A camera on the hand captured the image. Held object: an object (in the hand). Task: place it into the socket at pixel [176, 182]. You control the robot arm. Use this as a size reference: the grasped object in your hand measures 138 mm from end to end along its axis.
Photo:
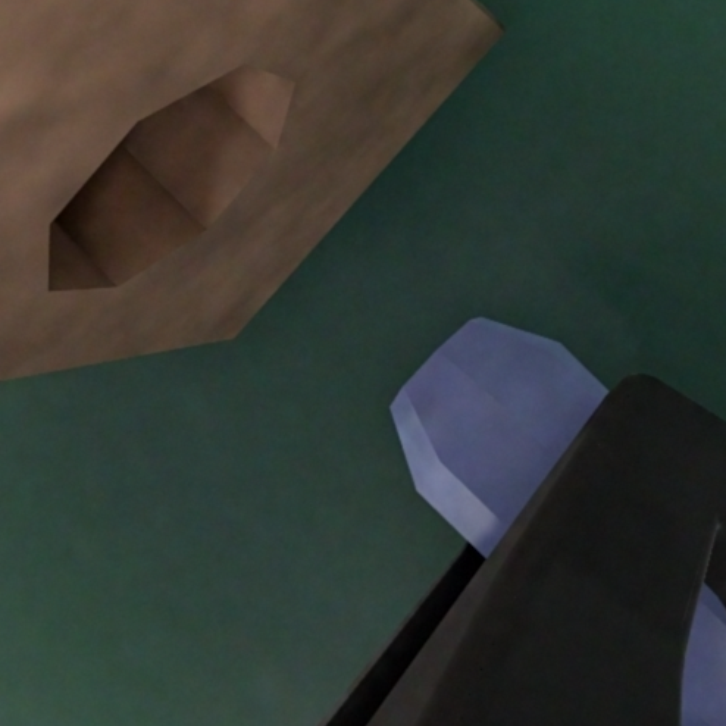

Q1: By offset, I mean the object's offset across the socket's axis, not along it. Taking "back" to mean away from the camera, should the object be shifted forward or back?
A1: forward
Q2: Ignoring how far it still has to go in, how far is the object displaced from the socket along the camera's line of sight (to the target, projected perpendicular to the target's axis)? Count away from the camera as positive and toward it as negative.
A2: +24.4 mm
